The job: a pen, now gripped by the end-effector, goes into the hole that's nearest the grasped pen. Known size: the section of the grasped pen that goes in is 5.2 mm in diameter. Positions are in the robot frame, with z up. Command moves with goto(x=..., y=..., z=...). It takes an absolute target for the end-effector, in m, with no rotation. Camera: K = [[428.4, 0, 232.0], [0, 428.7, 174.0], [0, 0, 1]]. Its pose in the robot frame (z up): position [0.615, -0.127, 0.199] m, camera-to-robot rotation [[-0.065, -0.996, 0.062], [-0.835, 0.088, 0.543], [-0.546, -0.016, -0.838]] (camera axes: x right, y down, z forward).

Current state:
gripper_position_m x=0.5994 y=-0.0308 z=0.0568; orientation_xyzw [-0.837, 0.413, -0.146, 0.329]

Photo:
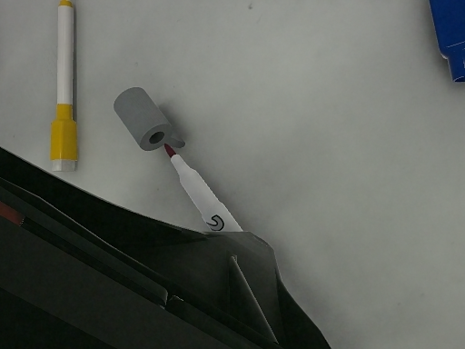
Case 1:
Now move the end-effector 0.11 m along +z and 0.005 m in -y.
goto(x=0.5994, y=-0.0358, z=0.1668)
